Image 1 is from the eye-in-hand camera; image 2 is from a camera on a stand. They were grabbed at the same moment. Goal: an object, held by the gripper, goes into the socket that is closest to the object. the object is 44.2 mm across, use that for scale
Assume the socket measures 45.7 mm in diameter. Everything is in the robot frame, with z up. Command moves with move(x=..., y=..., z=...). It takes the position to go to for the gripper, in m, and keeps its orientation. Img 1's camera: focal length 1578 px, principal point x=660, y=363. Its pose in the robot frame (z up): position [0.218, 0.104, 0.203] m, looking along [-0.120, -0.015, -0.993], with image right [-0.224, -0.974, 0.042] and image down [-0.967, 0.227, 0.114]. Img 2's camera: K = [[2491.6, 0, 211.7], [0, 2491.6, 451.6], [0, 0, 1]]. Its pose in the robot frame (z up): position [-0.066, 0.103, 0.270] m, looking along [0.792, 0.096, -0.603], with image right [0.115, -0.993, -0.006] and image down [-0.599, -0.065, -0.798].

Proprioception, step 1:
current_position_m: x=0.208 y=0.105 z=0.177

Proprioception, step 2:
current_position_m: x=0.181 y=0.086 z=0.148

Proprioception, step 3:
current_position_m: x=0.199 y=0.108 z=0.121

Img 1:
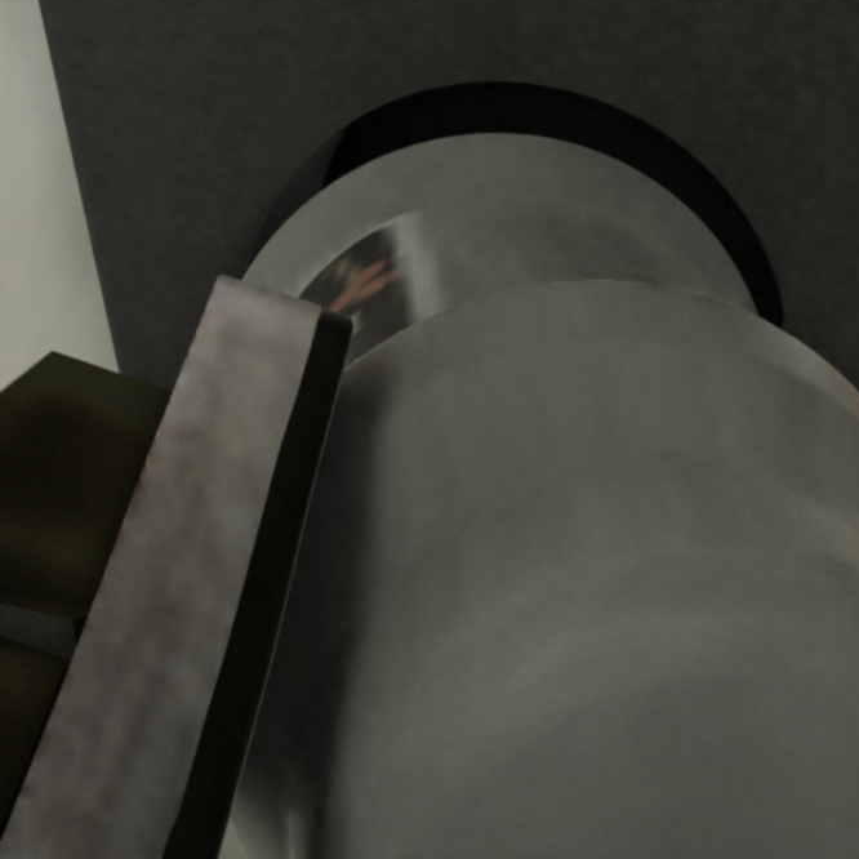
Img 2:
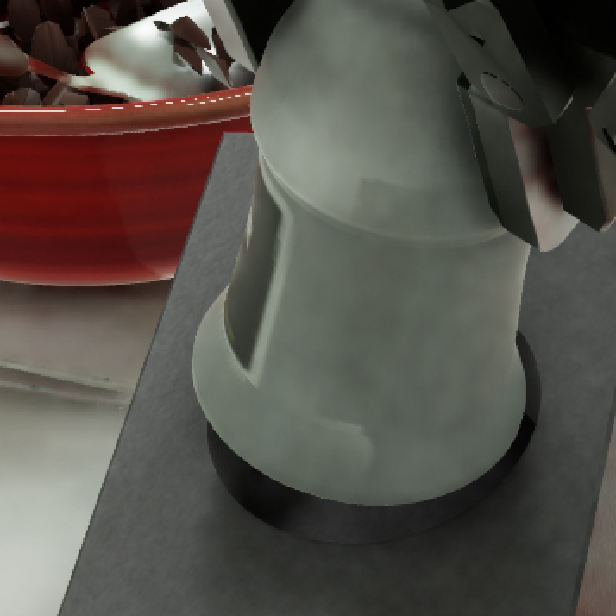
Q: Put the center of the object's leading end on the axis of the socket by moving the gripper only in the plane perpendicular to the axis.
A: move(x=0.201, y=0.107, z=0.122)
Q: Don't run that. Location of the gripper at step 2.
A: x=0.181 y=0.086 z=0.148
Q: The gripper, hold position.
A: move(x=0.199, y=0.108, z=0.121)
